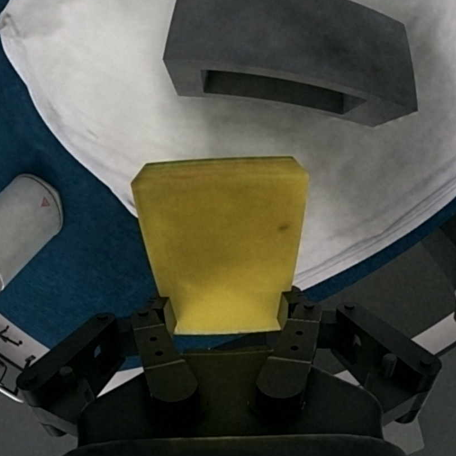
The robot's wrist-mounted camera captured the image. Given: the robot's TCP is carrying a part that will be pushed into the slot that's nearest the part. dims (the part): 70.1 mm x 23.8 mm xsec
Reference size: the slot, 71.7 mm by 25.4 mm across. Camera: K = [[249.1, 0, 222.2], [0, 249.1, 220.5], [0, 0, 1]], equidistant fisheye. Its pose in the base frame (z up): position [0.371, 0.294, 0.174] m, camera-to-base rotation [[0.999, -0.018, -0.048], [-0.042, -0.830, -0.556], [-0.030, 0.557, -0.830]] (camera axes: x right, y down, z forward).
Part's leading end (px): (219, 165)
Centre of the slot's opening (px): (283, 92)
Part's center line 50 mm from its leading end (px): (223, 259)
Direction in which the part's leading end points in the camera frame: [-0.04, -0.85, -0.53]
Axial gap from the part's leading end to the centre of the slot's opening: 36.6 mm
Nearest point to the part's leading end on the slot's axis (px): (278, 172)
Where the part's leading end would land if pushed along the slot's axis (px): (227, 84)
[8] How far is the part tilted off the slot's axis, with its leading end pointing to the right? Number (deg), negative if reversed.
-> -4.9
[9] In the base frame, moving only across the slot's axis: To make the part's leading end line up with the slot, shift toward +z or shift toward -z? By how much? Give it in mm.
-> +z, 0.1 mm
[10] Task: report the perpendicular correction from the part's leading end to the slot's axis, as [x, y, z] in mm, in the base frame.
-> [24.7, -3.3, 0.1]
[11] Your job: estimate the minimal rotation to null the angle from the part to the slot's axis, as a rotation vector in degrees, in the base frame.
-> [-25, 0, -7]
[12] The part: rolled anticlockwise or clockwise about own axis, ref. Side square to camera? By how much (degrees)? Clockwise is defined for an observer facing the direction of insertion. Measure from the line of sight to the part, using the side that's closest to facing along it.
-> Anticlockwise, 0.6°
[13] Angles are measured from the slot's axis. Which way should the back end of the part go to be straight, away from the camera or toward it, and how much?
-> Toward the camera, 25.8 degrees.
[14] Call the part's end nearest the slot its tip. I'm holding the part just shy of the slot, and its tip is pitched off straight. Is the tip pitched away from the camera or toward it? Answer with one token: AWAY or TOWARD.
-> TOWARD
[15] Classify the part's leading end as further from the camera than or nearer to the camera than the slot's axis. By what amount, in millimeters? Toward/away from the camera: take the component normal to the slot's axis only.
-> Nearer, 2.7 mm
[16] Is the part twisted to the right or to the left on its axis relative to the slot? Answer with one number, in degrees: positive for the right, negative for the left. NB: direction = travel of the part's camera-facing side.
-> 0.6
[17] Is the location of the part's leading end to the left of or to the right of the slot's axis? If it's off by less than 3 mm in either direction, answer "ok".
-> Left
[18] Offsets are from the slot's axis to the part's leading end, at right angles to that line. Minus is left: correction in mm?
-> 24.8 mm
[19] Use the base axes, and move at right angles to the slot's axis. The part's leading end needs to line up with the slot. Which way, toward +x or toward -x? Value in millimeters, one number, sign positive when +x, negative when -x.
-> 24.7
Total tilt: 26.3°
